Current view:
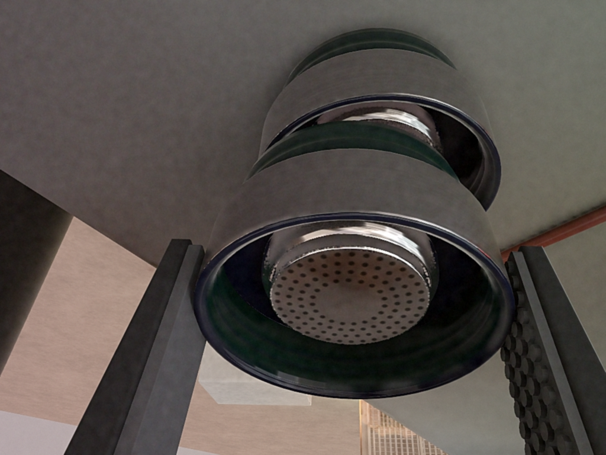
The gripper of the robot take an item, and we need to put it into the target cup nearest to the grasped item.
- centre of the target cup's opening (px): (374, 195)
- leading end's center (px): (348, 214)
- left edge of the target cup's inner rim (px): (262, 199)
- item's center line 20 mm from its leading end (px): (348, 269)
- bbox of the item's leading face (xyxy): [242, 119, 460, 282]
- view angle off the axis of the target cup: 48.7°
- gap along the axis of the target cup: 7.3 mm
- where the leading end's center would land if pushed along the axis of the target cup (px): (348, 194)
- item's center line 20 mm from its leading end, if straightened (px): (349, 276)

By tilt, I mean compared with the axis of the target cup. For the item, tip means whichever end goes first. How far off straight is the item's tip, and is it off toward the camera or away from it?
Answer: 8.5°, away from the camera

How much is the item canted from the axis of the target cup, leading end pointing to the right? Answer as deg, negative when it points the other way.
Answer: +0.3
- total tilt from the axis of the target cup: 8.5°
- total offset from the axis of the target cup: 7.3 mm
